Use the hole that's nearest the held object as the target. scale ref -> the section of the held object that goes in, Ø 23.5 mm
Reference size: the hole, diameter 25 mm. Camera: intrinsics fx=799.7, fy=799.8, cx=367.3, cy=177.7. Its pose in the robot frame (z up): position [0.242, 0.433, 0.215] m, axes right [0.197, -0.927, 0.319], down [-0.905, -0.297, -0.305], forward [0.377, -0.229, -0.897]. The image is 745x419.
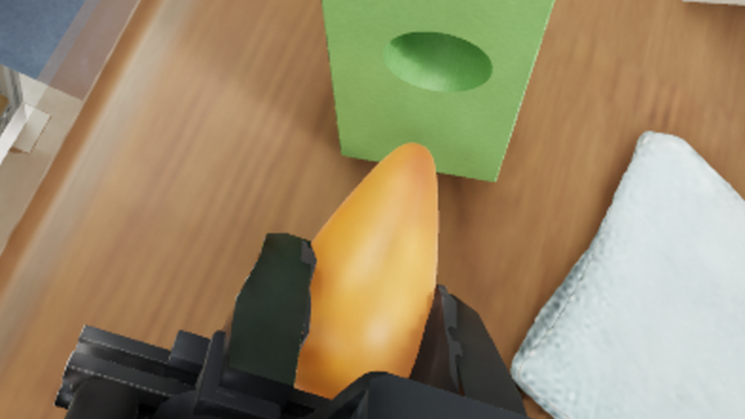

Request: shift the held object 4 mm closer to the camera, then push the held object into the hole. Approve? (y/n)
No. Swing the held object's tail end 10° right and 11° closer to the camera, pivoting on its leading end. Then make that move, and guide it straight in.
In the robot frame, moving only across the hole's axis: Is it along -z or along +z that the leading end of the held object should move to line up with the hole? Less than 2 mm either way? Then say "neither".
+z
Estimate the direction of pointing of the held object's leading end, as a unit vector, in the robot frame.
[0.97, -0.10, 0.23]
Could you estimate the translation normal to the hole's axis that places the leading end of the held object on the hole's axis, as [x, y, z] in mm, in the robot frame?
[0.0, 0.9, 4.1]
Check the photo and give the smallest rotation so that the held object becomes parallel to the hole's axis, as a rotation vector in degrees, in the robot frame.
[0, 13, 6]
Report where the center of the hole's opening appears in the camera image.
(437, 63)
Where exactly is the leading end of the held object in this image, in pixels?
(419, 144)
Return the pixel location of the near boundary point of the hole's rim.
(443, 33)
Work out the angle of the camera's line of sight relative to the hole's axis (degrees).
59
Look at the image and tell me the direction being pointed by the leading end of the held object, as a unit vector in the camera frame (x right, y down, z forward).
[0.36, -0.92, 0.18]
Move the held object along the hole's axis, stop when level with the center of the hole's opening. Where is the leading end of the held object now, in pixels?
(433, 72)
